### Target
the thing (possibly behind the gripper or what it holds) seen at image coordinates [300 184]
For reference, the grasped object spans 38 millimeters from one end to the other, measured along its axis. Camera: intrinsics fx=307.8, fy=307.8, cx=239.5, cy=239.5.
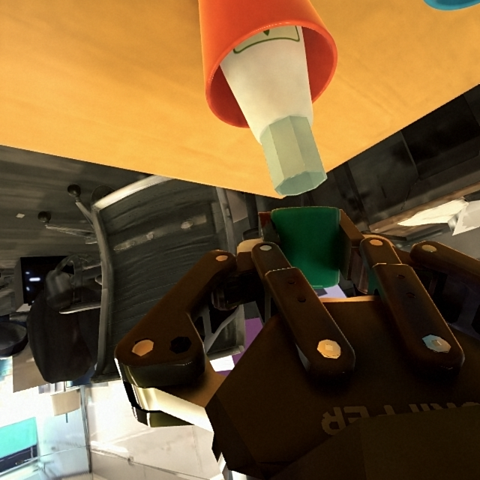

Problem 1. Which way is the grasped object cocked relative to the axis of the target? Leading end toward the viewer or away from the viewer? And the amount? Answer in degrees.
toward, 14°

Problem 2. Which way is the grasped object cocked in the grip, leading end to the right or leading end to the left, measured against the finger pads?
right

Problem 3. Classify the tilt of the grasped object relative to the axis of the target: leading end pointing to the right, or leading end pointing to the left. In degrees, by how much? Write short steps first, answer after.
Leading end at [304, 209]
30 mm back along its center line: [305, 267]
If it were straight, that would be at [321, 265]
The difference has a component of 17.1 px to the left
At about 2.04 px/mm, that's 17.1 / 2.04 = 8.4 mm
Its back end leans asin(8.4 / 30) = 16° that way, so its leading end points to the right
Answer: right, 16°

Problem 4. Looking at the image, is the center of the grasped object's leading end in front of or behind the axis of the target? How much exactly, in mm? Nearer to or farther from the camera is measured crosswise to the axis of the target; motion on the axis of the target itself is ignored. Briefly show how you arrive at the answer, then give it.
Leading end at [304, 209], target at [300, 184]
Gap along the axis ≈ 15.0 mm
Pushed straight on, it lands at [296, 182]
Its miss has a component of 2.5 px toward the viewer
Scale that way ≈ 0.73 px/mm
Offset = 2.5 / 0.73 = 3.4 mm
Answer: in front, 3.4 mm

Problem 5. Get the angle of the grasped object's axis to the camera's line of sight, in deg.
86°

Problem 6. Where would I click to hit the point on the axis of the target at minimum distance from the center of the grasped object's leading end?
[308, 209]
